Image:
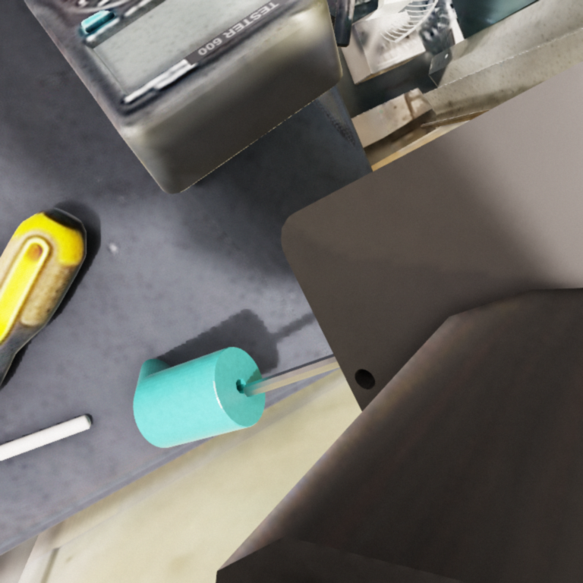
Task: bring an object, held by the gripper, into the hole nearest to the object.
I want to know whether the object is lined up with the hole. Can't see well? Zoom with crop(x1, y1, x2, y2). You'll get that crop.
crop(210, 330, 310, 430)
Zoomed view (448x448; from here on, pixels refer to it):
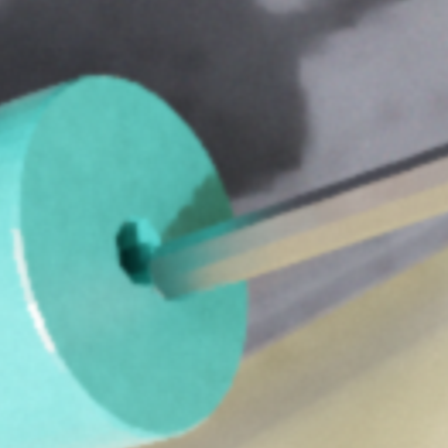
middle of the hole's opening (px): (139, 250)
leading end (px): (160, 276)
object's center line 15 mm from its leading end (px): (303, 226)
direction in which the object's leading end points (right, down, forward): [-0.83, 0.36, 0.42]

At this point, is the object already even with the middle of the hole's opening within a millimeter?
yes
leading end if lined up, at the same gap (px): (140, 250)
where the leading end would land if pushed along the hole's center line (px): (159, 276)

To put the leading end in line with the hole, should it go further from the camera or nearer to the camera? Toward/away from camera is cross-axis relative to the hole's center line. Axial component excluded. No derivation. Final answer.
nearer

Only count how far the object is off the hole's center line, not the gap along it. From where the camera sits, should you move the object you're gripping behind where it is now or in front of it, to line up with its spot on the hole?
In front

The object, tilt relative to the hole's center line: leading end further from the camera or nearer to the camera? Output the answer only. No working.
nearer

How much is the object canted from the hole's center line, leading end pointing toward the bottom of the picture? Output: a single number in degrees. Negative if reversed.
+2.3

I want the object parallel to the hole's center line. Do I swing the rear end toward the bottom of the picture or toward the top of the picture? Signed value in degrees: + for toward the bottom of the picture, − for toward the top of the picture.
+2.3
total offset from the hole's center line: 3.1 mm
